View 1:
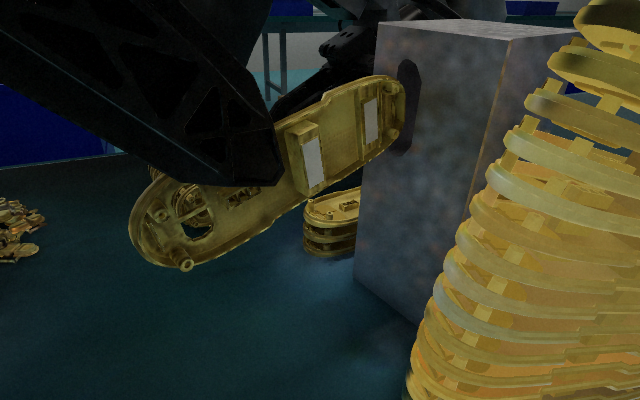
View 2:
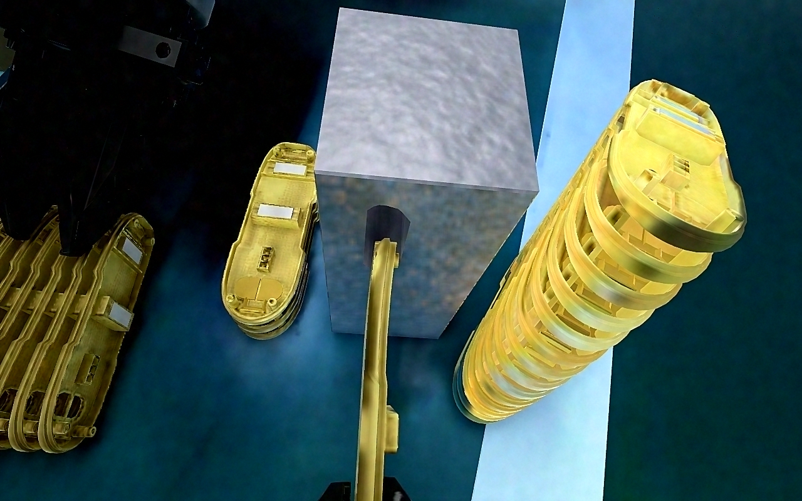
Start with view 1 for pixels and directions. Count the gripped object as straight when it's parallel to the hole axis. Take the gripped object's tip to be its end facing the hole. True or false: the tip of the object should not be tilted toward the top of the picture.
True
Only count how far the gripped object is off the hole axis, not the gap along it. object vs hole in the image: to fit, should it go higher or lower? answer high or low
low
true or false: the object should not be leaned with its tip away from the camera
false
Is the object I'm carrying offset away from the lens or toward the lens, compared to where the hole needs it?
It's offset toward the lens.
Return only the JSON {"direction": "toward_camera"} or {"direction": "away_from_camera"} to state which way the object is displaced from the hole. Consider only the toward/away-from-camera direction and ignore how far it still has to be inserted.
{"direction": "toward_camera"}
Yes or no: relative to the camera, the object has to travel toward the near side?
No
